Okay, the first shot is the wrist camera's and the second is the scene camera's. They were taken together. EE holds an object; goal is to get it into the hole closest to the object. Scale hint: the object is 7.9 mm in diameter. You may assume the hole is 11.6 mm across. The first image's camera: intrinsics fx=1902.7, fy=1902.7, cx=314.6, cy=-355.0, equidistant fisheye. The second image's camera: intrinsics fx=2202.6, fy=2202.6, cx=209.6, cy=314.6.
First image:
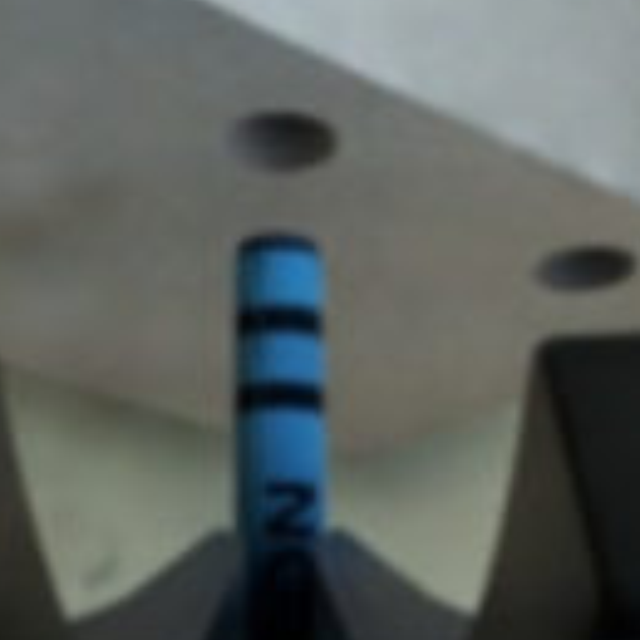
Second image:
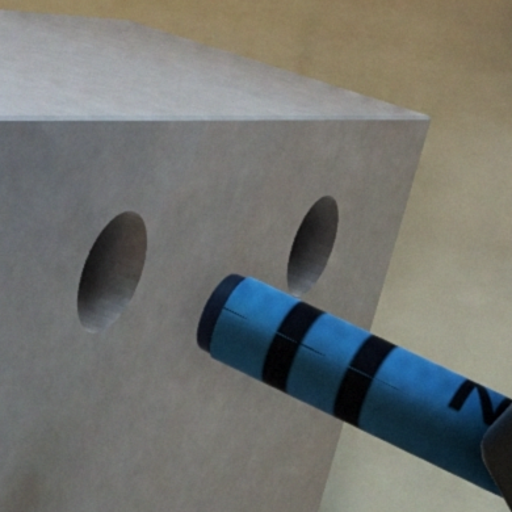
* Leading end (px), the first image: (277, 244)
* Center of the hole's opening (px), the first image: (277, 143)
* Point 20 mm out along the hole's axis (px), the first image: (279, 337)
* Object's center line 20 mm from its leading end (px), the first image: (279, 457)
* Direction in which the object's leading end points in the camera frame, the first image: [-0.01, -0.81, 0.59]
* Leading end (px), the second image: (214, 309)
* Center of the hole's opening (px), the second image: (112, 272)
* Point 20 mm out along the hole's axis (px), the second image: (307, 345)
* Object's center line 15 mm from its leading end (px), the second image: (365, 381)
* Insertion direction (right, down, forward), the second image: [-0.86, -0.32, 0.40]
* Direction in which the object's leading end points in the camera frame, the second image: [-0.86, -0.41, 0.29]
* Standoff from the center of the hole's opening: 10.8 mm
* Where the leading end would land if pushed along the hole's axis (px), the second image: (111, 271)
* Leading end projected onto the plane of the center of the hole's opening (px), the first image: (276, 141)
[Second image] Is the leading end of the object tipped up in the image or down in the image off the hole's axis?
Up
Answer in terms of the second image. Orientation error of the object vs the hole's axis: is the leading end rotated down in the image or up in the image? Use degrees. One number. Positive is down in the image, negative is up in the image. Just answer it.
-5
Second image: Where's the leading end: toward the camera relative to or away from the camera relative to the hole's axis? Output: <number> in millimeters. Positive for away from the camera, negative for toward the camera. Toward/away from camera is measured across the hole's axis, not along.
-0.3
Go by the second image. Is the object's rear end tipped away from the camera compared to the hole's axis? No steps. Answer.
Yes
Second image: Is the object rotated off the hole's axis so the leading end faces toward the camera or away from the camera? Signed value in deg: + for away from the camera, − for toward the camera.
-7
